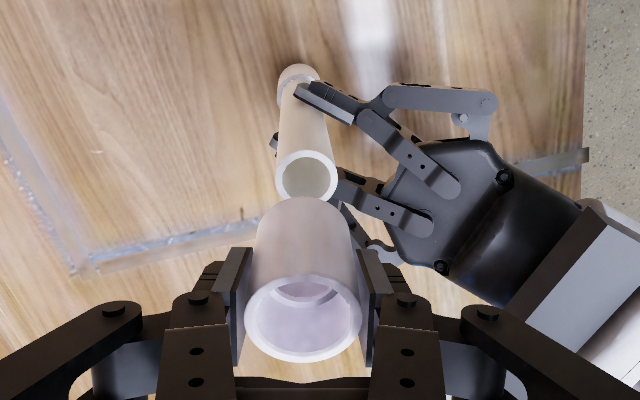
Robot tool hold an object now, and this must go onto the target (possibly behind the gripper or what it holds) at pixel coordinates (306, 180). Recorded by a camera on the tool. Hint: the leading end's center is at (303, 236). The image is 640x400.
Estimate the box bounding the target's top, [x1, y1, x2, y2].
[274, 150, 337, 208]
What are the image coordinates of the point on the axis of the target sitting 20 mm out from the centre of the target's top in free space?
(307, 201)
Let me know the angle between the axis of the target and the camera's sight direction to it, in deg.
24
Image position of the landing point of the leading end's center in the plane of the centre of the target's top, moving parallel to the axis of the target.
(301, 196)
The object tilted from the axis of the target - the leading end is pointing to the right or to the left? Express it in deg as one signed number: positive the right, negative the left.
1
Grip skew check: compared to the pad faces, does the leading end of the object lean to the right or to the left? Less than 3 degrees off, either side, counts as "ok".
ok
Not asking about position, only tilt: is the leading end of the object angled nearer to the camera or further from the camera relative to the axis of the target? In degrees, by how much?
3 degrees nearer
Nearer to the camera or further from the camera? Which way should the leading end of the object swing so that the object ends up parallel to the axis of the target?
Further
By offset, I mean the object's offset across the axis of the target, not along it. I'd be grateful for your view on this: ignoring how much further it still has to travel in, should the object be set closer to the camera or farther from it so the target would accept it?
closer
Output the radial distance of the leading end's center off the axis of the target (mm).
7.9
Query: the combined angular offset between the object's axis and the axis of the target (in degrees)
3
